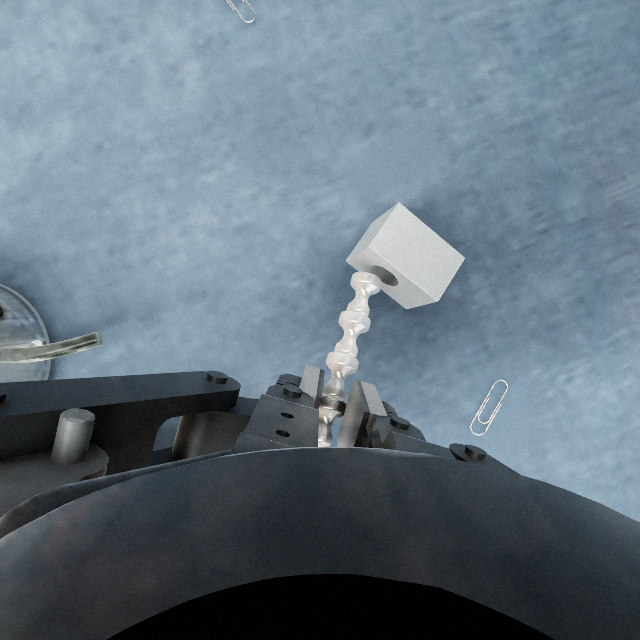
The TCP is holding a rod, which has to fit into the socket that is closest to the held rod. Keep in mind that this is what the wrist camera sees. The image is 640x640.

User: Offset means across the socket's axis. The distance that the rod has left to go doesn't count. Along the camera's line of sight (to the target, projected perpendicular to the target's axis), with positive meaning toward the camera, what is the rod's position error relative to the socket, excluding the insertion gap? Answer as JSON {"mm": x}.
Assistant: {"mm": -2.3}
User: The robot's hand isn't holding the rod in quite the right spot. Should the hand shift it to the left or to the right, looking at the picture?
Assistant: It should shift it to the right.
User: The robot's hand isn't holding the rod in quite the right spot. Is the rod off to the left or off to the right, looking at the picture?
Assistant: It's off to the left.
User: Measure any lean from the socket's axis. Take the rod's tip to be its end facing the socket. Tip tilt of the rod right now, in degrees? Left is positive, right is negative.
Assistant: +16°
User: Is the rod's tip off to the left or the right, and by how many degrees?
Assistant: The left, 16°
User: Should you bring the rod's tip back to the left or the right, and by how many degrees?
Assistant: The right, 16°
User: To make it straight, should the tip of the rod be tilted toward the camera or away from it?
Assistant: The tip should be tilted 3° toward the camera.
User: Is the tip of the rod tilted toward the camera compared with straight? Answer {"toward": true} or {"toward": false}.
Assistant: {"toward": false}
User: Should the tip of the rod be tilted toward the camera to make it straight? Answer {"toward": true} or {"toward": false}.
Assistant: {"toward": true}
